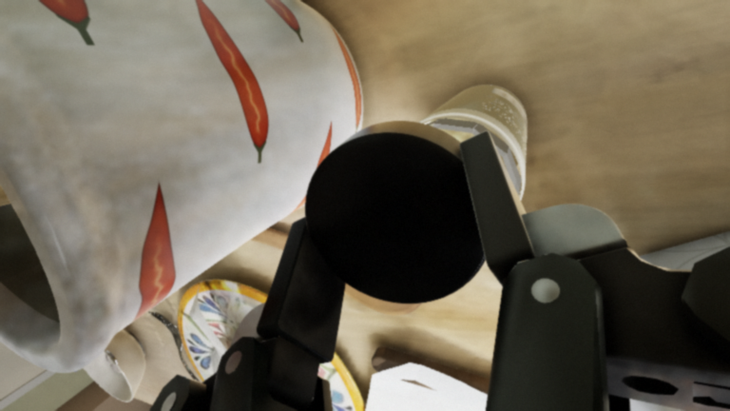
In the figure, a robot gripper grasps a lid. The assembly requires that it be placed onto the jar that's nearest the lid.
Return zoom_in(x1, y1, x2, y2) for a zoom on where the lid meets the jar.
zoom_in(220, 50, 540, 370)
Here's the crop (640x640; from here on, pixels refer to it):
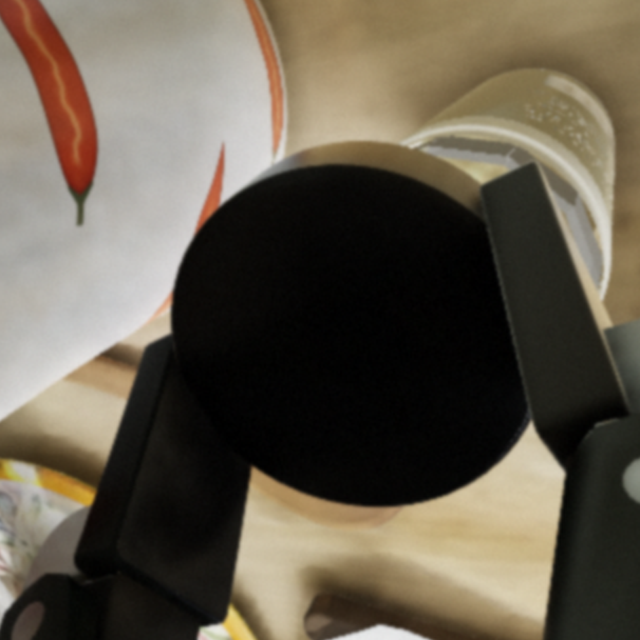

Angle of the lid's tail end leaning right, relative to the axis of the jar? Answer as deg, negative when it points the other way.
7

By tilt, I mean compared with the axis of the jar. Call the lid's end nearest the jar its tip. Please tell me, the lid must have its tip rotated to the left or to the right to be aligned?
To the right.

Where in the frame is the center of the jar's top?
(446, 286)

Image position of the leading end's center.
(361, 314)

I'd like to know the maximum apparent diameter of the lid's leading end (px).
346

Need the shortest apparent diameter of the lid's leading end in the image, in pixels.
309

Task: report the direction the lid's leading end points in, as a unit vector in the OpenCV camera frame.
[0.31, -0.41, 0.86]

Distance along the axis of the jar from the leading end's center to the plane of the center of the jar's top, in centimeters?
1.48 cm

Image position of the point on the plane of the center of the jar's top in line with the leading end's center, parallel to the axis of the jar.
(391, 278)
